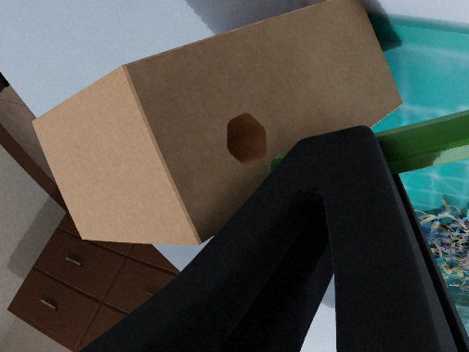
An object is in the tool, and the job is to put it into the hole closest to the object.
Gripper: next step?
Tilt the object's rear end 15° toward the viewer, pivoting on its leading end. Move the object 8.0 mm toward the top of the picture and 1.6 mm toward the viewer. Then push it straight in.
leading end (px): (280, 174)
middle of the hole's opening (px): (247, 139)
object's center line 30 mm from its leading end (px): (429, 143)
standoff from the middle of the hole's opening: 5.5 mm
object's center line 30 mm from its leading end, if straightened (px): (410, 149)
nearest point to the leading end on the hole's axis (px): (265, 134)
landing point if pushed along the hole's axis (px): (261, 177)
